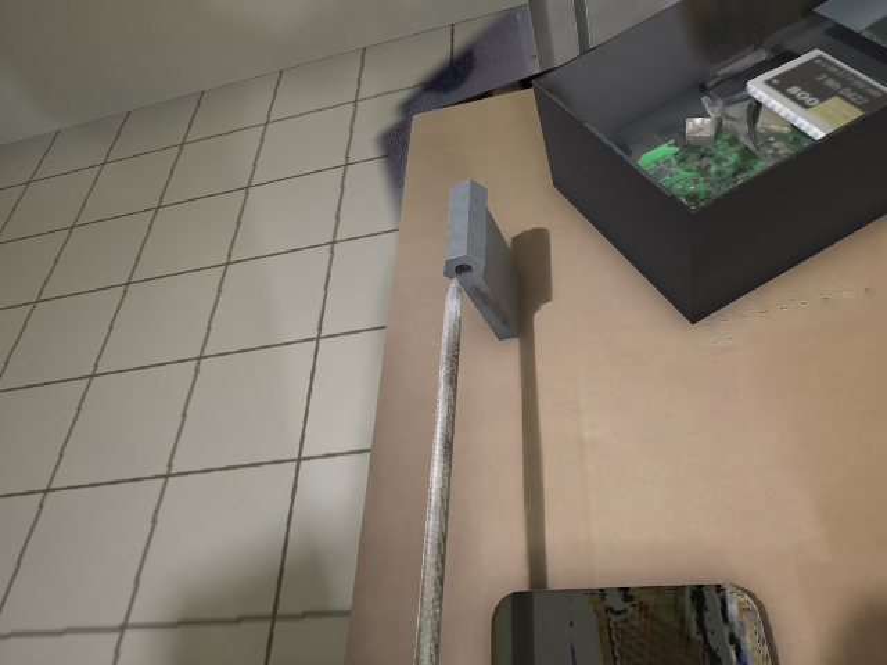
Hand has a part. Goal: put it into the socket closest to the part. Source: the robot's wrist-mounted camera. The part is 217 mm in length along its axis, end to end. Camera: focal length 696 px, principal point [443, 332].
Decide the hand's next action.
Swing the part's rear end 3 deg further from the camera, pivoting on its leading end. Move the part 2.5 mm to the right. Then guide it straight in.
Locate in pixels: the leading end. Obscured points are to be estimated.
[455, 279]
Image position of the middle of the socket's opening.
[463, 270]
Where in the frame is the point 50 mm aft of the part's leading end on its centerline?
[446, 405]
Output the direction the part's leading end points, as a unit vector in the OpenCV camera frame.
[0.06, -0.77, 0.64]
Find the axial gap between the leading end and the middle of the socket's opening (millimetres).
4.4 mm
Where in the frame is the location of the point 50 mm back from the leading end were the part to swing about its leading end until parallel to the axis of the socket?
[447, 410]
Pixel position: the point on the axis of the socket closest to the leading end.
[463, 280]
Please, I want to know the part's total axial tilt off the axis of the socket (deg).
3 deg
